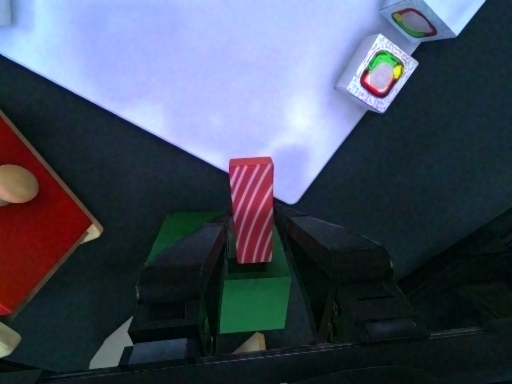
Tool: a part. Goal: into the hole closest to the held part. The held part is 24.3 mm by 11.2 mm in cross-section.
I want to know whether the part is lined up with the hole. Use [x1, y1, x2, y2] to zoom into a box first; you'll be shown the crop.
[160, 120, 360, 320]
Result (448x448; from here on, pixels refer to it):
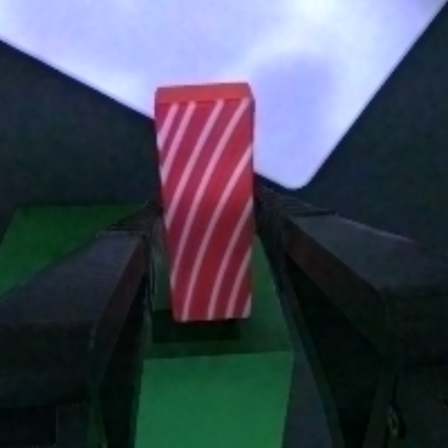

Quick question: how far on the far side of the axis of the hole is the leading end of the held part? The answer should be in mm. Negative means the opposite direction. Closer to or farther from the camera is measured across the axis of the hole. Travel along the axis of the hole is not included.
3.5

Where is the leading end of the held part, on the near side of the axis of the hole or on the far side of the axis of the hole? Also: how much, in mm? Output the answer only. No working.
3.5 mm to the far side

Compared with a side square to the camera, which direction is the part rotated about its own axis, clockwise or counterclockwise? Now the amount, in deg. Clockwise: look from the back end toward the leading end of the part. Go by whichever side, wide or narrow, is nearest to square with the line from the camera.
2° counterclockwise

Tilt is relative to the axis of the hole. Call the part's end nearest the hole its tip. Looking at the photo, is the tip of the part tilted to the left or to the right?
To the right.

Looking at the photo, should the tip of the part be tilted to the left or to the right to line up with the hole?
To the left.

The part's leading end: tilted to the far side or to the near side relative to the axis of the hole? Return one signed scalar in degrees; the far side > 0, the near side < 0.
3

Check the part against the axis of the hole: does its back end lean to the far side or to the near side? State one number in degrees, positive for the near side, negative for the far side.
3

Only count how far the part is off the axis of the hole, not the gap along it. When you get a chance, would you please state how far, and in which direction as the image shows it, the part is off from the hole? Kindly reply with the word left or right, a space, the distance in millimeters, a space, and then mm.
right 5.1 mm

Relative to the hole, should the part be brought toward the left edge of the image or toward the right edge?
It should be brought toward the left edge.

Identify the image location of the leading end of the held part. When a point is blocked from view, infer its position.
(211,307)

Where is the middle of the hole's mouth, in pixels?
(195,324)

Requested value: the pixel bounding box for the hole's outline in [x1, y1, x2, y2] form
[151, 306, 241, 344]

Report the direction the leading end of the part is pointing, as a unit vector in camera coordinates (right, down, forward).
[0.03, 0.86, 0.51]

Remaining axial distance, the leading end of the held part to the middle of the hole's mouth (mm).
3.9 mm

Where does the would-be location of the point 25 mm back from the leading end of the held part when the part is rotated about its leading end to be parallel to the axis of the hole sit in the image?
(214,244)

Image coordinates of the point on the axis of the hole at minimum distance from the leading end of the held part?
(195,315)

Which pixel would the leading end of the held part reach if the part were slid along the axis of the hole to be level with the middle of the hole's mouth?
(211,316)
